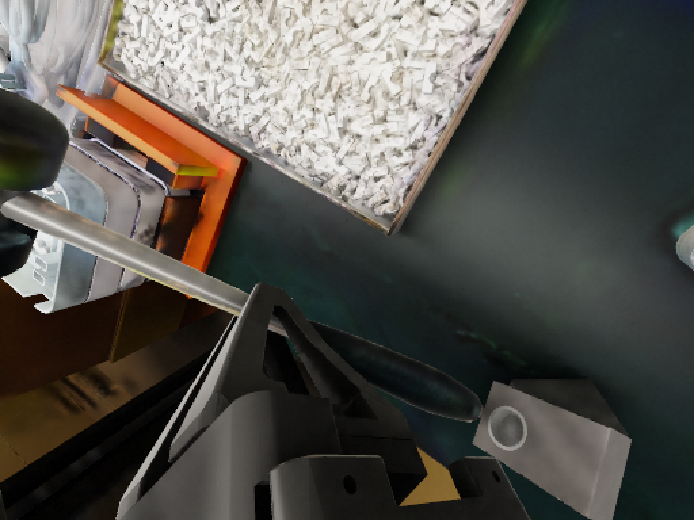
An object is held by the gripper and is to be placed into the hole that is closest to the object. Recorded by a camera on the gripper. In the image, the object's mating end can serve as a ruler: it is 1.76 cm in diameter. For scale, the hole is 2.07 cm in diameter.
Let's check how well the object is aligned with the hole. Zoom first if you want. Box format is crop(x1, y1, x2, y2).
crop(420, 340, 560, 480)
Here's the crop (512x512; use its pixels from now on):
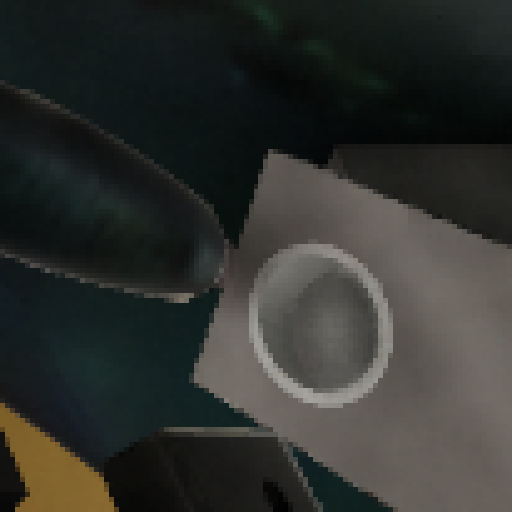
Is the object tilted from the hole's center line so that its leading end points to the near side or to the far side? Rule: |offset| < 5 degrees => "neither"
neither
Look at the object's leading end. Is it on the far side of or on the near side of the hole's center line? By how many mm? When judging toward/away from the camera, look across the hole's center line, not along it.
far side, 13.5 mm
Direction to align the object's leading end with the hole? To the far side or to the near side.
near side
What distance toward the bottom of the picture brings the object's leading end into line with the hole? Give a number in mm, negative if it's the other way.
2.4
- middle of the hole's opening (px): (316,321)
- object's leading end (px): (213,261)
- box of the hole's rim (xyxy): [258, 254, 379, 391]
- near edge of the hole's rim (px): (378,348)
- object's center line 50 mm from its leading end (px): (23,175)
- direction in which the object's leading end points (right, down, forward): [0.77, 0.47, 0.43]
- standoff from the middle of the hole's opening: 10.6 mm
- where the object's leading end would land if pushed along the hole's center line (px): (248,276)
